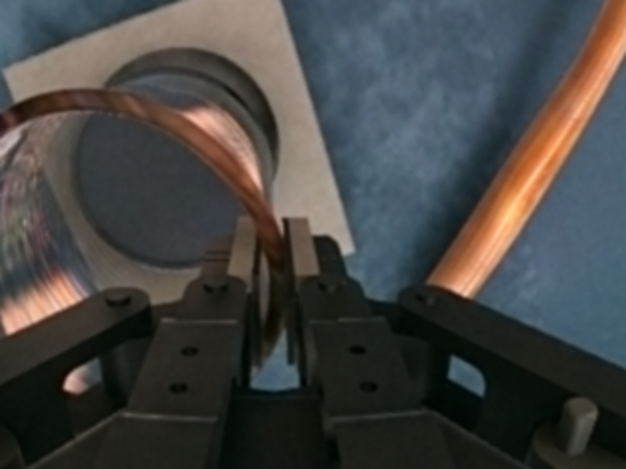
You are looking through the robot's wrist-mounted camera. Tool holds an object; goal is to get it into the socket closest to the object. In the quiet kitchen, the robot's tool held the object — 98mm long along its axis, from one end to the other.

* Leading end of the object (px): (170, 171)
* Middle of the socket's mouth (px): (181, 149)
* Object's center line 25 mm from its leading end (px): (156, 190)

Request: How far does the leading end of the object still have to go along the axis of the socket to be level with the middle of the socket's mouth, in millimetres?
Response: Unclear at this size: about 6 to 32 mm. A closer look would settle it.
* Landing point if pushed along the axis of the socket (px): (172, 159)

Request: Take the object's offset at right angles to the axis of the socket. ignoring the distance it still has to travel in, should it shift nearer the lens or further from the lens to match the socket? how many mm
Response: nearer the lens, 5.3 mm

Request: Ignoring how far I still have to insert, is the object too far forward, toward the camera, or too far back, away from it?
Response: It's too far back.

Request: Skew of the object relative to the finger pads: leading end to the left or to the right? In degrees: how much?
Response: Right, 2 deg

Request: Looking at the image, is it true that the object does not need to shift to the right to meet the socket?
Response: No

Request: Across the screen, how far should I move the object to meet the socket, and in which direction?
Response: 2.9 mm to the right
